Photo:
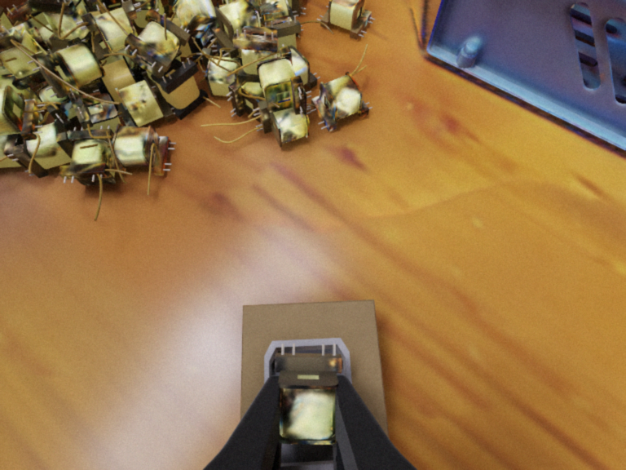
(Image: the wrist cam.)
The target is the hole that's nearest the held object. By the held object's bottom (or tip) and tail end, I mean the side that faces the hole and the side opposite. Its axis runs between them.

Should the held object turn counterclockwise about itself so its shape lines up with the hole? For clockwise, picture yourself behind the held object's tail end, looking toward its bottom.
yes
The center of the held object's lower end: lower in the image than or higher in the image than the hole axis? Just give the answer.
higher
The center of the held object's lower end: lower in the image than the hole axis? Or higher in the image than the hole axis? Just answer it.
higher
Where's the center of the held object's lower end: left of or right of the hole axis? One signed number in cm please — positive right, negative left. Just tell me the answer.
-0.03
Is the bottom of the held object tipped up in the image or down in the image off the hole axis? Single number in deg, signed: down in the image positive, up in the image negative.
-23
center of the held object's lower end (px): (307, 391)
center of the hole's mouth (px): (308, 402)
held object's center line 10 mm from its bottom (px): (307, 407)
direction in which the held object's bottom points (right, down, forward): [-0.01, 0.01, 1.00]
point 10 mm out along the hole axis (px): (308, 401)
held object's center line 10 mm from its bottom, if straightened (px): (307, 389)
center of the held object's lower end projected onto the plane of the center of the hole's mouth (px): (307, 393)
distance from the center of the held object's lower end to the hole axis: 0.24 cm
